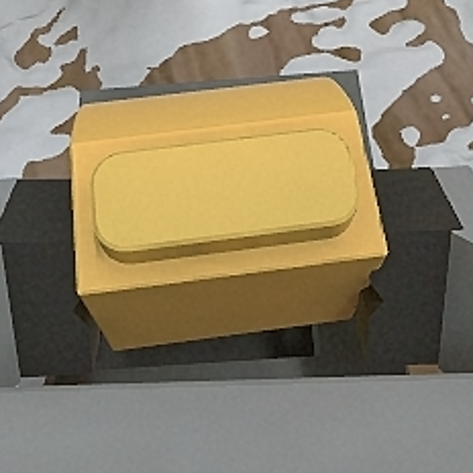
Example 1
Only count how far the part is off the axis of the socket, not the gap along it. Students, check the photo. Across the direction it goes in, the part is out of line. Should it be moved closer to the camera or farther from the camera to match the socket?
Farther
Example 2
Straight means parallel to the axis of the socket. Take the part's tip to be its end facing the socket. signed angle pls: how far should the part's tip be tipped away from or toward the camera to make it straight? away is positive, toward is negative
-12°
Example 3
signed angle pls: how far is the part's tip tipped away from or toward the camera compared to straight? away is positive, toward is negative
+12°
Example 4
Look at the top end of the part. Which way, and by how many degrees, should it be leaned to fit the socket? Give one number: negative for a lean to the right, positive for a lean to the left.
+2°
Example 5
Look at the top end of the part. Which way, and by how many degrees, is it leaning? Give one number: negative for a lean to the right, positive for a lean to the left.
-2°
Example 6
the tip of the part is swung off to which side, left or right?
left
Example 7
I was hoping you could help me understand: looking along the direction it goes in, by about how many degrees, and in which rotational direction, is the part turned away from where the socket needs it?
5° counterclockwise
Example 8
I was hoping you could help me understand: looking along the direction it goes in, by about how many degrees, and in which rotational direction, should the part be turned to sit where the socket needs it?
5° clockwise
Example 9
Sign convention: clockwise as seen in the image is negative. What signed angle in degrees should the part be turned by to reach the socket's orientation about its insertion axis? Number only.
-5
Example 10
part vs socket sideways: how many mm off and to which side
3 mm, right
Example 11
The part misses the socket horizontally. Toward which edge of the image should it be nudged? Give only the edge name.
left
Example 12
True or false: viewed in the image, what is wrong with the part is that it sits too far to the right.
True
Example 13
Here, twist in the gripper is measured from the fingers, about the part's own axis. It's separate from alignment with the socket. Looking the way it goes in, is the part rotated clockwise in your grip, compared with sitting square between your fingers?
No
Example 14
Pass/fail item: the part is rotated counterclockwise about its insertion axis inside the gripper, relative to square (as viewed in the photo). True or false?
True
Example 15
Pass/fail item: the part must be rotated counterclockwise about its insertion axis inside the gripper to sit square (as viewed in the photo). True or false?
False
